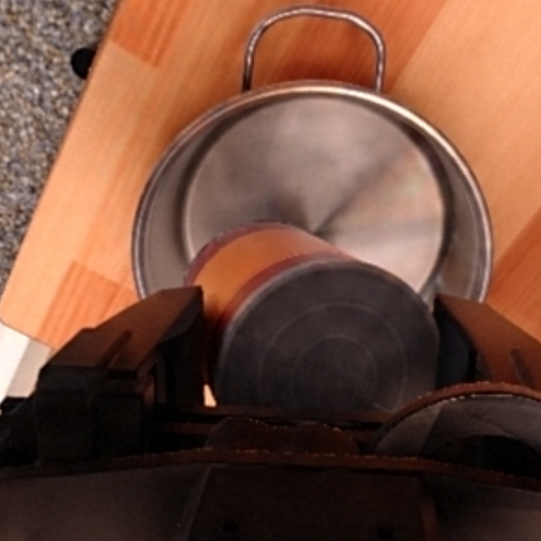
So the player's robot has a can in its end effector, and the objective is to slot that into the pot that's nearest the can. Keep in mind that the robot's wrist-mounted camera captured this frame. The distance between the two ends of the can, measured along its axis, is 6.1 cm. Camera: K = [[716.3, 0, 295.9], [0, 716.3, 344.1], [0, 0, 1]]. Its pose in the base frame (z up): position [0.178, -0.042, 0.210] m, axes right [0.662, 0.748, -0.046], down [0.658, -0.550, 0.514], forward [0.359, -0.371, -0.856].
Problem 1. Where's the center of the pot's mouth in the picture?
(310, 272)

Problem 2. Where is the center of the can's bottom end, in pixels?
(263, 304)

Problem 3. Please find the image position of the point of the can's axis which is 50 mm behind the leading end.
(316, 361)

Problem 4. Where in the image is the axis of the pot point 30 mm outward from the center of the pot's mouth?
(307, 326)

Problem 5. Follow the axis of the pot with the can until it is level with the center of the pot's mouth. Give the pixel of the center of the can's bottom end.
(266, 286)

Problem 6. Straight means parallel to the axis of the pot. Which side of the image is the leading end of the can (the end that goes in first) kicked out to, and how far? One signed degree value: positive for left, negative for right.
16°

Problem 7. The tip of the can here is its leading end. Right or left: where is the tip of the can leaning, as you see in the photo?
left

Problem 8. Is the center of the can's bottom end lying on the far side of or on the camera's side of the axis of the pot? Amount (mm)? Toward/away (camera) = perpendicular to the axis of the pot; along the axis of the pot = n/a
far side, 6.2 mm

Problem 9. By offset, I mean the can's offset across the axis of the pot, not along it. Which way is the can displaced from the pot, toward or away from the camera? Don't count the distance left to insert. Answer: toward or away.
away

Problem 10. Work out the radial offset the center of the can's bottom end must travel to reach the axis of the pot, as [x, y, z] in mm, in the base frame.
[4.6, 12.4, 0.0]

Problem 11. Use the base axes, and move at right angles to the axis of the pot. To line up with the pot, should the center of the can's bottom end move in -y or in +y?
+y

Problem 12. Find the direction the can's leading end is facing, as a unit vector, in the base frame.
[-0.02, -0.38, -0.92]

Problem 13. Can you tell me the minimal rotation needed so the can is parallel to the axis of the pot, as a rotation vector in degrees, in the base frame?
[22, -1, 0]

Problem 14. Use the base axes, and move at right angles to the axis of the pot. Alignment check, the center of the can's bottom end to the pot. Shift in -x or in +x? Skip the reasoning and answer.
+x

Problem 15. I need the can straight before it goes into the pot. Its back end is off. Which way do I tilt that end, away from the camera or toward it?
Away from the camera.

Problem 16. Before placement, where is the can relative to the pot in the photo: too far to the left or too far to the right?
It's too far to the left.

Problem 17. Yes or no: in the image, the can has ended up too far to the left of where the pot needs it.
Yes
